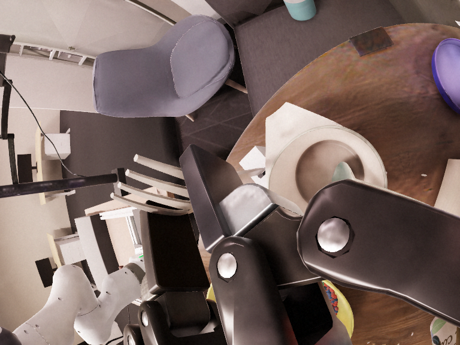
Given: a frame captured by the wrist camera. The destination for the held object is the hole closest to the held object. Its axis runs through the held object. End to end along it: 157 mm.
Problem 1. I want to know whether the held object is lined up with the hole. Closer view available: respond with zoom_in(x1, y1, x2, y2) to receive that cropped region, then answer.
zoom_in(200, 130, 300, 230)
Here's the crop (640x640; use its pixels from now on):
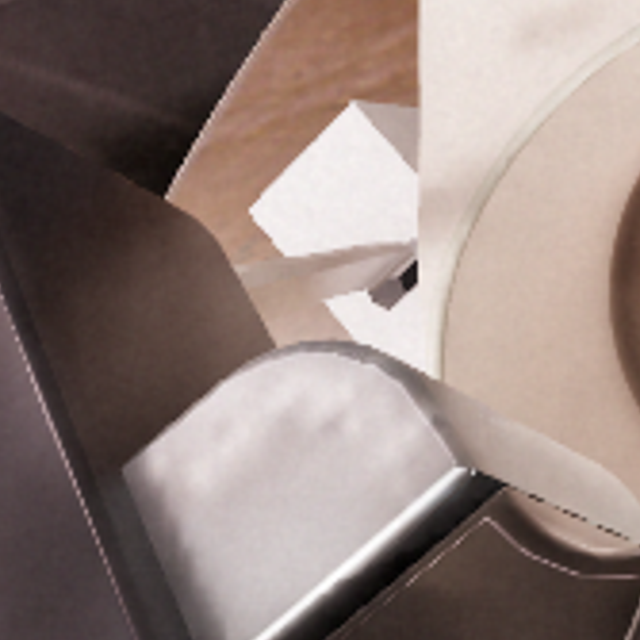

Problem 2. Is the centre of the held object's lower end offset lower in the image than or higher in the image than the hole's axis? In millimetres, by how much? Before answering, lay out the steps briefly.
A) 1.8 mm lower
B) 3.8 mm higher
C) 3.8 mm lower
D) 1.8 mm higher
Leading end at (389, 265), hole at (400, 275)
Gap along the axis ≈ 3.1 mm
Pushed straight in, it lands at (396, 264)
Its miss has a component of 11.6 px toward the top of the picture
Scale that way ≈ 6.42 px/mm
Offset = 11.6 / 6.42 = 1.8 mm
Final answer: D

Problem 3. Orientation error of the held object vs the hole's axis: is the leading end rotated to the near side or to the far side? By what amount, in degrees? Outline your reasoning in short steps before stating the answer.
Leading end at (389, 265)
50 mm back along its center line: (294, 292)
If it were straight, that would be at (242, 296)
The difference has a component of 50.0 px to the near side
At about 7.56 px/mm, that's 50.0 / 7.56 = 6.6 mm
Its back end leans asin(6.6 / 50) = 8° that way, so its leading end points to the far side
Final answer: far side, 8°
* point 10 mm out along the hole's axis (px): (377, 280)
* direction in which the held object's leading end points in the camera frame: [0.37, -0.07, 0.93]
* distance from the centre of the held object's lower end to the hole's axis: 1.8 mm
